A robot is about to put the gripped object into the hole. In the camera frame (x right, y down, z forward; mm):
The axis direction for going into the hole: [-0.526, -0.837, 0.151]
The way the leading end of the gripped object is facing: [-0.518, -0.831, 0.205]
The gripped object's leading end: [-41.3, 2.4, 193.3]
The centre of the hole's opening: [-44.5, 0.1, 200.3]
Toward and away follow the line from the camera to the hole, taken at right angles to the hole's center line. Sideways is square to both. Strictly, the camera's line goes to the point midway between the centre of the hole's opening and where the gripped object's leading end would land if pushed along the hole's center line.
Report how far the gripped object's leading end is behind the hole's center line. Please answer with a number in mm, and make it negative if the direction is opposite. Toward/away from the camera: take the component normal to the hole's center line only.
-6.5
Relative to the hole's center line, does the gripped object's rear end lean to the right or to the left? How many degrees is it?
Left, 1°
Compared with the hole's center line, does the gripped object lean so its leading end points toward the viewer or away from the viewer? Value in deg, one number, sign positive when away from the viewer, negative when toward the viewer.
3
